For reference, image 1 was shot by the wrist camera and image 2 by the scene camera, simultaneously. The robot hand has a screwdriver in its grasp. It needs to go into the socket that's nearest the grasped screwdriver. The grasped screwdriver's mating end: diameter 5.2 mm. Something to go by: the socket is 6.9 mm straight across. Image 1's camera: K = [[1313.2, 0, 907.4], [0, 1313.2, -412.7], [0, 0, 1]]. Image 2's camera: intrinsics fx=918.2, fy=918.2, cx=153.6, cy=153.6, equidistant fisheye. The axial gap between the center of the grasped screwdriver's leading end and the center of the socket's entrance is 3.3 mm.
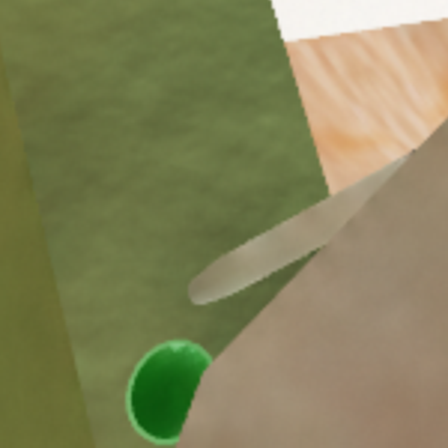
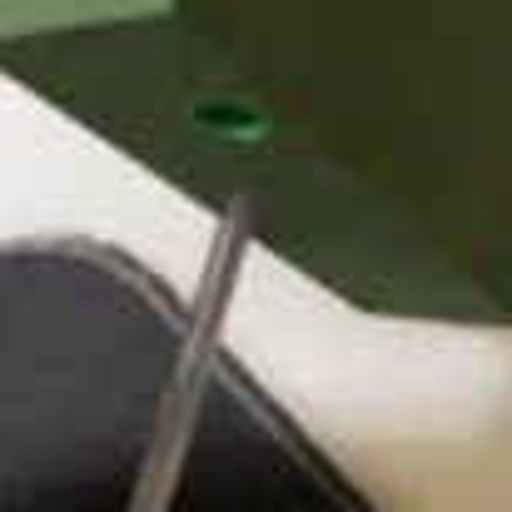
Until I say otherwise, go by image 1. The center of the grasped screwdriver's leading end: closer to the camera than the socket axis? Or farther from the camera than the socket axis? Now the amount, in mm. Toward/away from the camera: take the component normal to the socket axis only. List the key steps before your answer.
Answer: Image 1: leading end at [189, 295], socket at [173, 390]
Image 2: leading end at [247, 183], socket at [229, 120]
Let g be the gap along the axis, d the offset away from image 1's camera, and s the offset downward in image 1
s ≈ -6.2 mm
In image 1 it looks 2.7 mm out along the axis: 0.51 g + 0.86 d + 0.04 s = 2.7
In image 2 it looks 5.1 mm out along the axis: 0.93 g + 0.26 d - 0.27 s = 5.1
Solving: g = 3.3 mm, d = 1.5 mm
Answer: farther, 1.5 mm

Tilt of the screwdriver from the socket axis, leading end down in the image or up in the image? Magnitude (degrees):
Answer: 0°

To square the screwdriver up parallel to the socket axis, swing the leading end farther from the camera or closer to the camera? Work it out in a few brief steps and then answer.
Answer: If it were straight, the screwdriver would be seen about 32° from end-on
It's seen about 34° from end-on
Its rear end leans 34 - 32 = 2° farther from the camera, so its leading end points closer to the camera
Answer: farther
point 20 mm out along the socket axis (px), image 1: [320, 317]
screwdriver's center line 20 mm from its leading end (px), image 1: [342, 212]
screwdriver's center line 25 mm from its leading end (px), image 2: [167, 447]
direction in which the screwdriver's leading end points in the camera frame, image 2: [0.30, -0.91, 0.29]
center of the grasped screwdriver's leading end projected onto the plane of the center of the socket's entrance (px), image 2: [255, 151]
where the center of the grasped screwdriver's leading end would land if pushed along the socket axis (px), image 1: [167, 307]

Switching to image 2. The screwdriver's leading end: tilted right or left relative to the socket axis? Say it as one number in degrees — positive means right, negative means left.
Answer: 1
